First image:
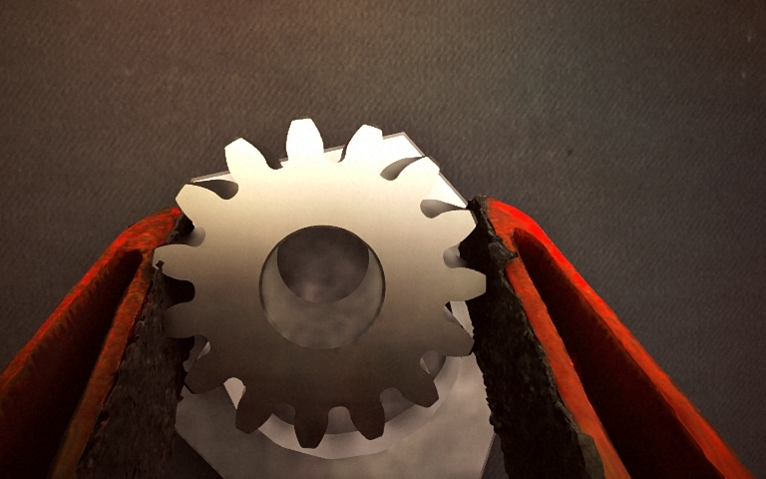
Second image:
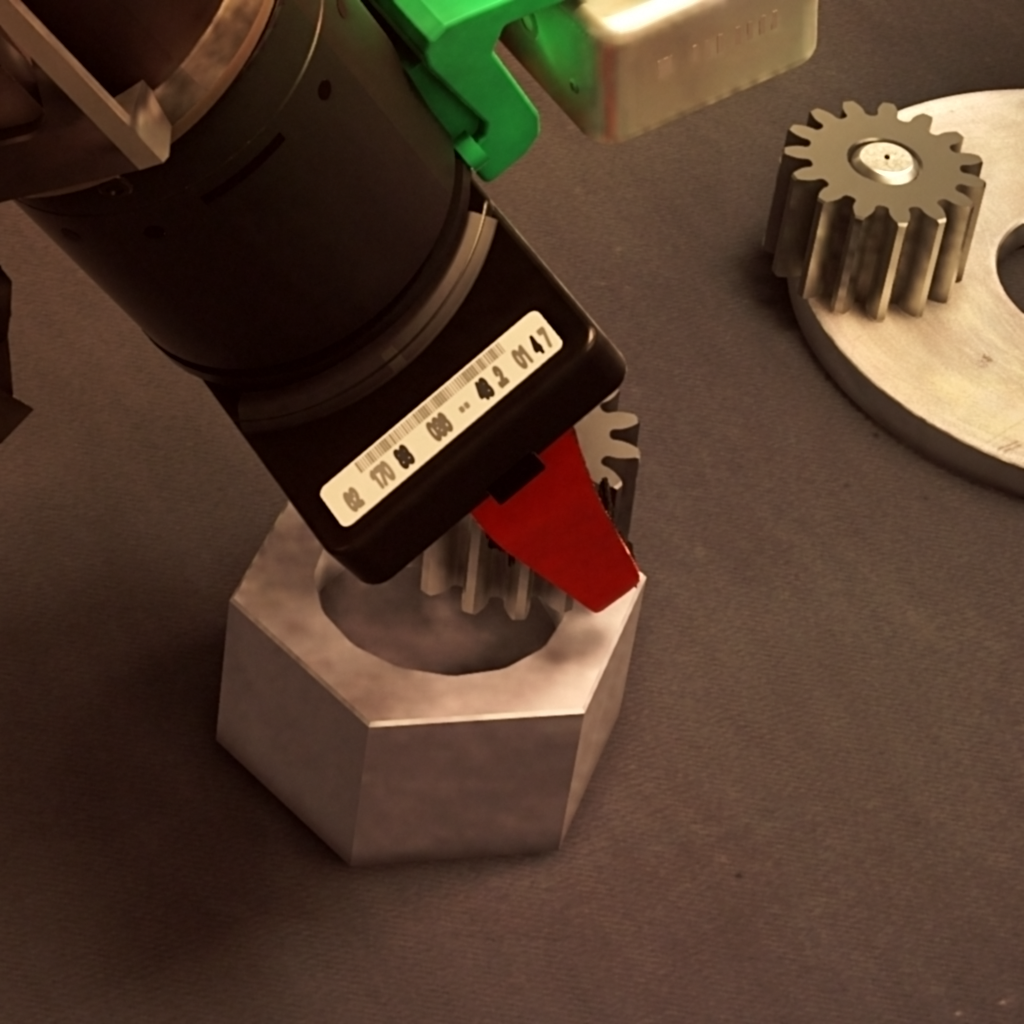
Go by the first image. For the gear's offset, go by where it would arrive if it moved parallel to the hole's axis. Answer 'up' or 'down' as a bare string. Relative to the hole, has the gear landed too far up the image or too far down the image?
up
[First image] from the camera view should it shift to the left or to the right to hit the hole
to the right
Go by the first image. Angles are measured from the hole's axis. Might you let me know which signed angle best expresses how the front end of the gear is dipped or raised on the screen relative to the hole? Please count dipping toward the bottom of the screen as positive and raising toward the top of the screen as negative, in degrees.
-3°
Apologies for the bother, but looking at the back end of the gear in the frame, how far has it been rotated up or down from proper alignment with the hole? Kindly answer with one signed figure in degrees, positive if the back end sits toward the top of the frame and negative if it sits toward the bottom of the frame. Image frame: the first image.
-3°
